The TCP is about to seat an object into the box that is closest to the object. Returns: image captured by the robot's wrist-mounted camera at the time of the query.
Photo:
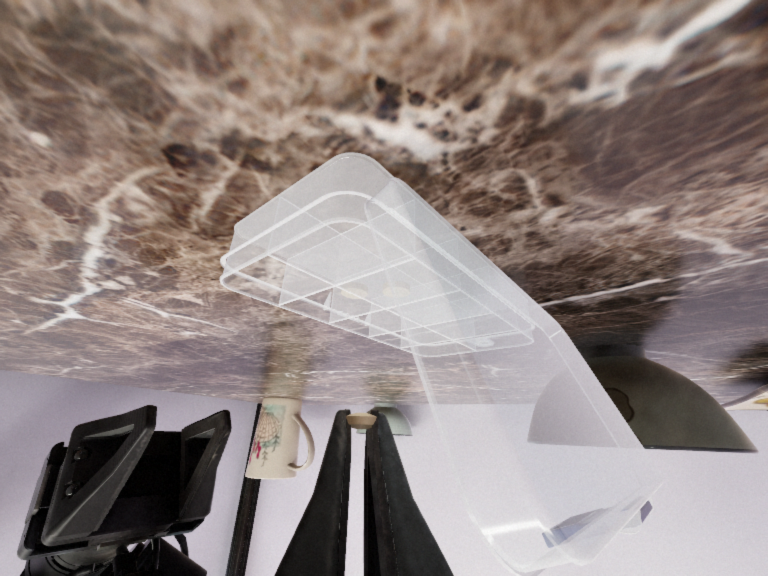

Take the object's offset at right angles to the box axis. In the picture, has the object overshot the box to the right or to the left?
It has overshot to the left.
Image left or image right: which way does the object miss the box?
Image left
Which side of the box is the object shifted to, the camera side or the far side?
The camera side, 2.4 mm.
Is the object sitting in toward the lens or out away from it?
in
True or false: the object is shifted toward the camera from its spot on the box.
True
